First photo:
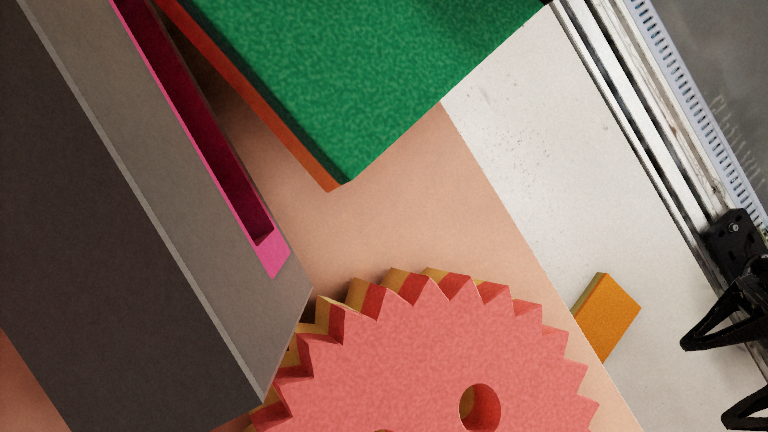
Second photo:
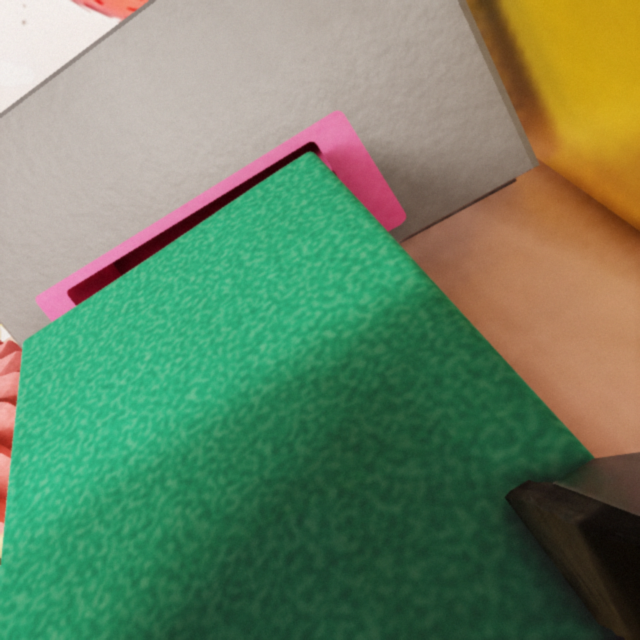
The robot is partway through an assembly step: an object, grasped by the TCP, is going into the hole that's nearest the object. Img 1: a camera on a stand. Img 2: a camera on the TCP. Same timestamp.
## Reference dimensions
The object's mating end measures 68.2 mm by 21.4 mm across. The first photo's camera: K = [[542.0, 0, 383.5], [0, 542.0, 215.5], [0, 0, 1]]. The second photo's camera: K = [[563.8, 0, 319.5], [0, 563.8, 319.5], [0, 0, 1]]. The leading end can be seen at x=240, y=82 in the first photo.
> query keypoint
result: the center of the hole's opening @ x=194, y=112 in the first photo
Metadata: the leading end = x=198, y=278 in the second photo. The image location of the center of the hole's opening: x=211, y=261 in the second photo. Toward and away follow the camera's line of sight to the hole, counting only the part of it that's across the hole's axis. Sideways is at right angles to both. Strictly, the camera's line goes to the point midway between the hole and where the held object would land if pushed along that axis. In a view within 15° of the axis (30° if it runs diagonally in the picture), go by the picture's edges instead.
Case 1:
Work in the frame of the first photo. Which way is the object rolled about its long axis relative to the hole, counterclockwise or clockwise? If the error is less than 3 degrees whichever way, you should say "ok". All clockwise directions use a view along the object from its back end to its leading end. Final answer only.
ok
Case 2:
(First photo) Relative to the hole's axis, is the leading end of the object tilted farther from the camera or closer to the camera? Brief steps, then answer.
If it were straight, the object would be seen about 80° from end-on
It's seen about 107° from end-on
Its back end leans 107 - 80 = 27° farther from the camera, so its leading end points closer to the camera
Answer: closer
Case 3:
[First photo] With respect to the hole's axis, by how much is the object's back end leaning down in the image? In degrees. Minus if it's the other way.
-7
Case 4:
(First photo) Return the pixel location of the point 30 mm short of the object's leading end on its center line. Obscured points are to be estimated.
x=331, y=14
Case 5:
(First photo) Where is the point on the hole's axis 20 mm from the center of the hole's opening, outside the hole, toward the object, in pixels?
x=267, y=71
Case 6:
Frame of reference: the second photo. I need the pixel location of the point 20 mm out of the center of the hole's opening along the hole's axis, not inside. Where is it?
x=185, y=290
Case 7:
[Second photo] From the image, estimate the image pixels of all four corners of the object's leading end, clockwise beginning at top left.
x=21, y=338, x=314, y=141, x=358, y=223, x=98, y=394
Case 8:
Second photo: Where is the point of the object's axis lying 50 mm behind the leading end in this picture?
x=260, y=471
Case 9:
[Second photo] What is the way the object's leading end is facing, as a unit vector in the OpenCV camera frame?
[-0.33, -0.58, 0.74]
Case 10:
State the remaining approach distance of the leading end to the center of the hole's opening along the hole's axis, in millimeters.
13.3 mm
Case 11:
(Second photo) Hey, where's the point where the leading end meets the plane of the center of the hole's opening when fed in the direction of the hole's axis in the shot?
x=214, y=260
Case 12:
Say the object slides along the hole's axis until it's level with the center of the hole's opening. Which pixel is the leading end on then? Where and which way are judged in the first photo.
x=192, y=109
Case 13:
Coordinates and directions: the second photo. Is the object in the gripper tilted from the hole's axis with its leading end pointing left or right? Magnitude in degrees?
left, 23 degrees
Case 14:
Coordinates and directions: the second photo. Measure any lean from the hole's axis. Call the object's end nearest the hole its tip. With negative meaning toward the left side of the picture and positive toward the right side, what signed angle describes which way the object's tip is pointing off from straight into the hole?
-23°
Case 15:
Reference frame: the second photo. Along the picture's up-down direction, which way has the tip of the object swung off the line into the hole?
Upward
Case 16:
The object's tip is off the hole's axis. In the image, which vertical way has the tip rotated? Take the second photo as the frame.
Up
